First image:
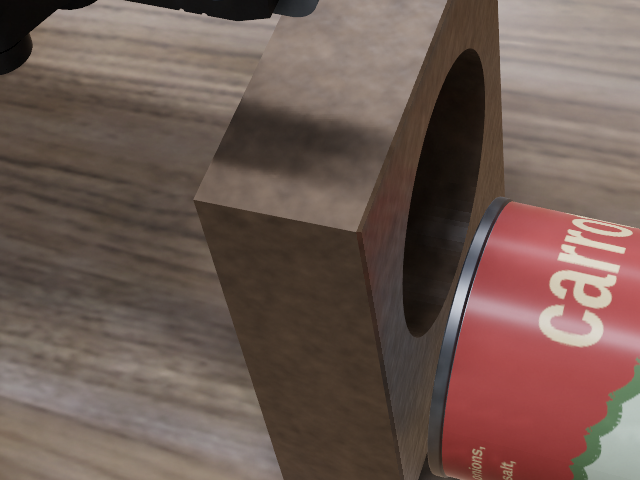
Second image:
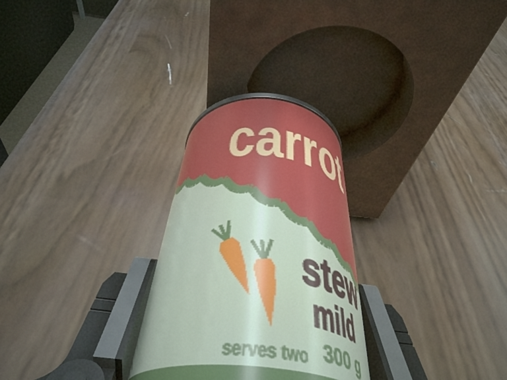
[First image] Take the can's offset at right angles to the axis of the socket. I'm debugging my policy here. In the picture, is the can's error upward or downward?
Downward
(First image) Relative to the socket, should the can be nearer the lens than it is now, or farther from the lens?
Nearer
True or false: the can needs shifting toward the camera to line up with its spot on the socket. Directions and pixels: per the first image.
True
